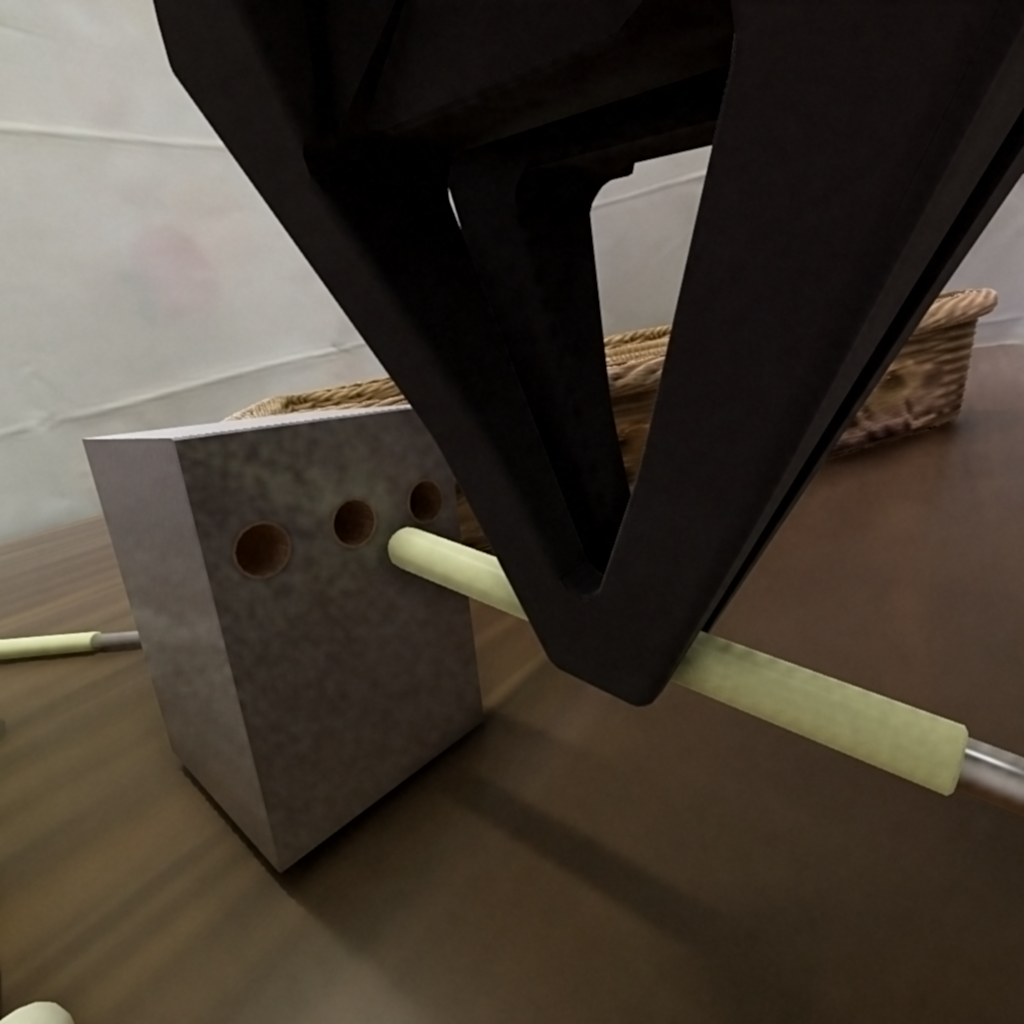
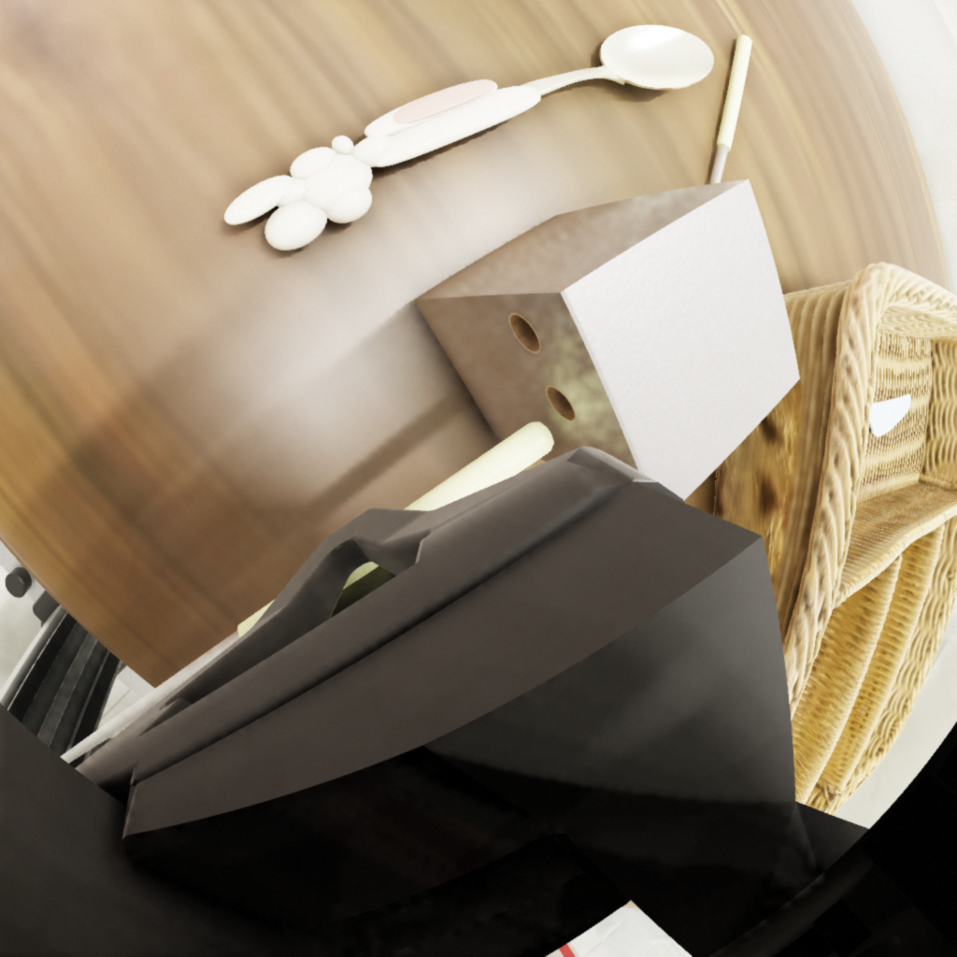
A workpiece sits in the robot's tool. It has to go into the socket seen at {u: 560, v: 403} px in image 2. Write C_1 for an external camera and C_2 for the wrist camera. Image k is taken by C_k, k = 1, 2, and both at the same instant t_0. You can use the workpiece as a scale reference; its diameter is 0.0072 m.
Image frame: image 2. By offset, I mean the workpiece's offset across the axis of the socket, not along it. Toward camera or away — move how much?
8 mm toward the camera.

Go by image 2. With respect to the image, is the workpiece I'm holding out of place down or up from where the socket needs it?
down

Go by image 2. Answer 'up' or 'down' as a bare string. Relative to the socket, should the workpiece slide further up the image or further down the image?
up

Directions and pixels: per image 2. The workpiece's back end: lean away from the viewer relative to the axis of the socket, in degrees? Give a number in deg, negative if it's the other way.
5

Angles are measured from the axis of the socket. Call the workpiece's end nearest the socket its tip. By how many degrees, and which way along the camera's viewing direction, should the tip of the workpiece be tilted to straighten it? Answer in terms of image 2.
5° away from the camera

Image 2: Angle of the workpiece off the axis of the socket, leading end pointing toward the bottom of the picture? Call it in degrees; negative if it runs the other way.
4
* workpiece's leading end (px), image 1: [399, 544]
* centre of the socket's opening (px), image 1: [354, 522]
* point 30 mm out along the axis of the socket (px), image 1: [476, 544]
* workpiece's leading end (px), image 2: [548, 431]
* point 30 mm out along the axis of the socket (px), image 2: [438, 498]
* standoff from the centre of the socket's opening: 3 mm
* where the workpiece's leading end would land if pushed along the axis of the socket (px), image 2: [558, 423]
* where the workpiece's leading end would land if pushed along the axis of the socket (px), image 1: [389, 542]

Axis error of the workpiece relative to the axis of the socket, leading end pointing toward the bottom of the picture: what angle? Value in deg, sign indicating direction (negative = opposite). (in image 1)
-6
